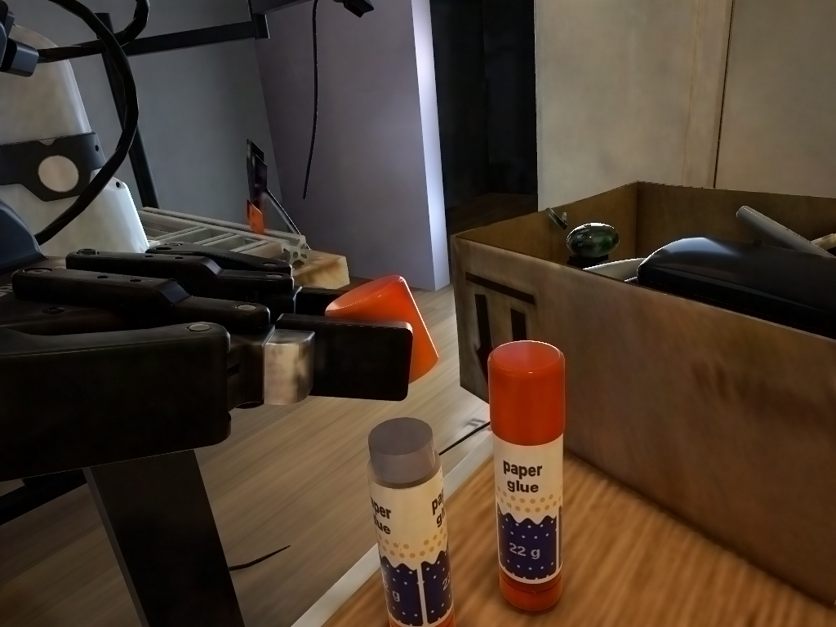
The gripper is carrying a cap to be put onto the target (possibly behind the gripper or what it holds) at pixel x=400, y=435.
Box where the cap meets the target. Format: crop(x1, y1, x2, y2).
crop(260, 210, 520, 470)
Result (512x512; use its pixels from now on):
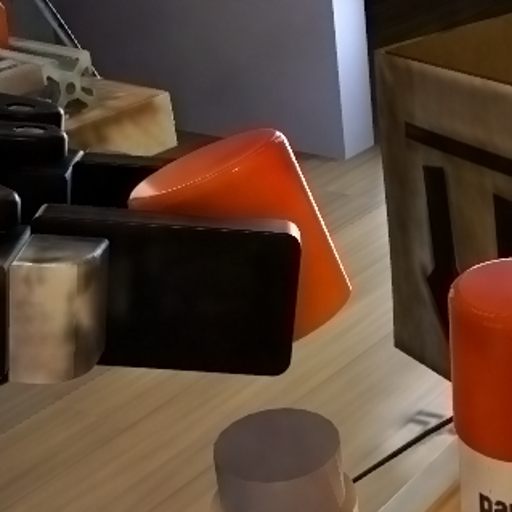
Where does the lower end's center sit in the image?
[274, 319]
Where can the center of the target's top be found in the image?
[276, 442]
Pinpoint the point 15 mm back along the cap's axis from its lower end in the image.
[236, 236]
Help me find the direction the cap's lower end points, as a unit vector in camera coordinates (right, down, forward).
[0.38, 0.88, 0.27]
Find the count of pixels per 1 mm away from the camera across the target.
3.4
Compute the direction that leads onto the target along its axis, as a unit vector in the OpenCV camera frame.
[0.09, 0.92, 0.37]
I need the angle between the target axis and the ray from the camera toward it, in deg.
56
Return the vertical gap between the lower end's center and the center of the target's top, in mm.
23
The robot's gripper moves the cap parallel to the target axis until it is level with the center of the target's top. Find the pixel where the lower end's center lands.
[289, 445]
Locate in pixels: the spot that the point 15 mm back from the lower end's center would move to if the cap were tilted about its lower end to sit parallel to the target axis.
[265, 233]
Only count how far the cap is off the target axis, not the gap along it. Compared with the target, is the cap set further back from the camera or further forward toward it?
Further forward
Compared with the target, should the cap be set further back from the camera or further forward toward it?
Further back
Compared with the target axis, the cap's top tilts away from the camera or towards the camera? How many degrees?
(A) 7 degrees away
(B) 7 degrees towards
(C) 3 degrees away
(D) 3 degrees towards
A
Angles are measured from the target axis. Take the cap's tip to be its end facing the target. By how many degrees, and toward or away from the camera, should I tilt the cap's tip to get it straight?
7 degrees, away from the camera.
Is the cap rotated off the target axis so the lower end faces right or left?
Right
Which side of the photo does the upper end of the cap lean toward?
The left.
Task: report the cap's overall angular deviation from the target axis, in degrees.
18
